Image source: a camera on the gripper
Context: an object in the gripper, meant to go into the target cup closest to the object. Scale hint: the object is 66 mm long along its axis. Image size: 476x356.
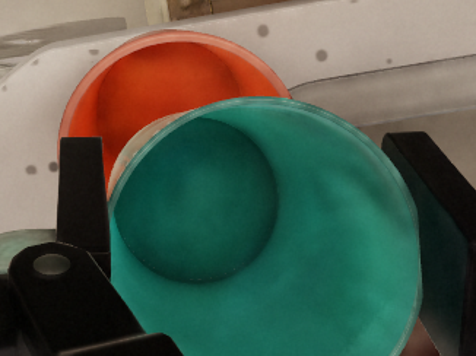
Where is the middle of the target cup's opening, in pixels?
[180, 153]
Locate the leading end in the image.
[193, 198]
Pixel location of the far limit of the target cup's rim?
[207, 259]
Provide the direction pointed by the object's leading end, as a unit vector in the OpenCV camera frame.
[-0.02, 0.05, 1.00]
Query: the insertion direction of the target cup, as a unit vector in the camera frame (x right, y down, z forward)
[0.05, -0.15, 0.99]
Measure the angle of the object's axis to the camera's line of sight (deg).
12
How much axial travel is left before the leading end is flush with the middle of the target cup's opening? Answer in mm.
24.4 mm
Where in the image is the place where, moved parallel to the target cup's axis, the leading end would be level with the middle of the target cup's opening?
[184, 163]
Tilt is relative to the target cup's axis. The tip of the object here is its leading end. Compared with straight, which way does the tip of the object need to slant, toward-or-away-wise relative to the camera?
Toward the camera
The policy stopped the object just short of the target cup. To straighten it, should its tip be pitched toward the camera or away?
Its tip should be pitched toward the camera.
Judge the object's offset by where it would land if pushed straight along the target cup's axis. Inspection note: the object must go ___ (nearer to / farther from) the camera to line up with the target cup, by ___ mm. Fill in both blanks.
Nearer to, 2.5 mm
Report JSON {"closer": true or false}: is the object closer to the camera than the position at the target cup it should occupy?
{"closer": false}
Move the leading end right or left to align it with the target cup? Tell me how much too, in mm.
0.4 mm left
